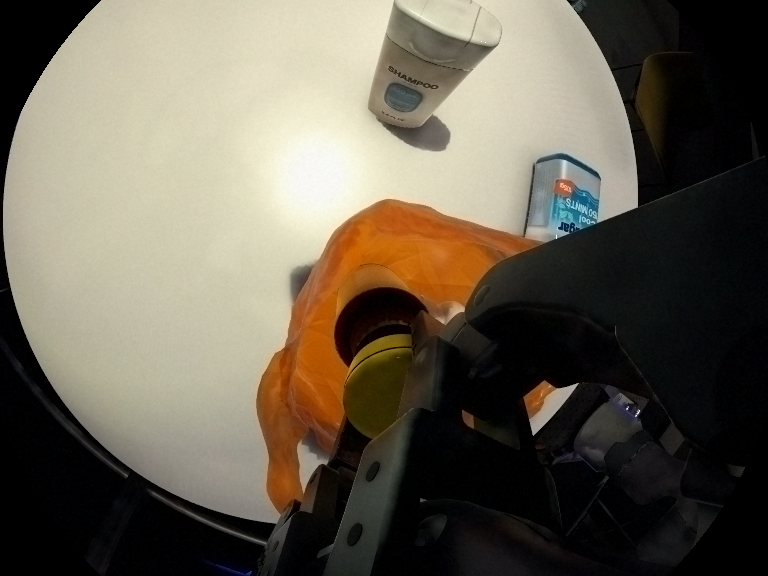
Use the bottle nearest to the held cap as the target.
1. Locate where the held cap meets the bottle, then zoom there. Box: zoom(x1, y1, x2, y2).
zoom(320, 260, 490, 430)
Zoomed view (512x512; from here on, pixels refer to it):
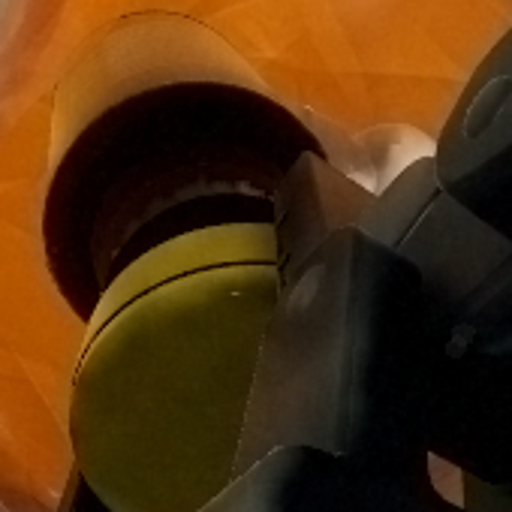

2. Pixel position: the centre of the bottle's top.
[221, 302]

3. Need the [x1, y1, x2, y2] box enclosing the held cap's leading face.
[83, 223, 401, 484]

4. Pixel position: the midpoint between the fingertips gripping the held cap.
[250, 341]

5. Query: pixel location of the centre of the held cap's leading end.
[243, 367]

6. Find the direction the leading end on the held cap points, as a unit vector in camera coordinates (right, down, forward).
[0.00, -0.25, 0.97]

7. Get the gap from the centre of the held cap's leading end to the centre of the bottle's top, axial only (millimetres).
13.6 mm

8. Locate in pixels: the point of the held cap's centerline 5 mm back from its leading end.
[245, 390]

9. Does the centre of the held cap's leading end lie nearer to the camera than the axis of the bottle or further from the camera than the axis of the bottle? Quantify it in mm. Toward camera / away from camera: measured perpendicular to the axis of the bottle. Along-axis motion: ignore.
further, 2.0 mm

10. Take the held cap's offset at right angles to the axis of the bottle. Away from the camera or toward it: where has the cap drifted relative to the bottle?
Away from it

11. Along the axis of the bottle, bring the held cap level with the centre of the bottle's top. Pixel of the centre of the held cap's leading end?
[224, 315]

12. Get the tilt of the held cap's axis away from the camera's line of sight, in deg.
34.1°
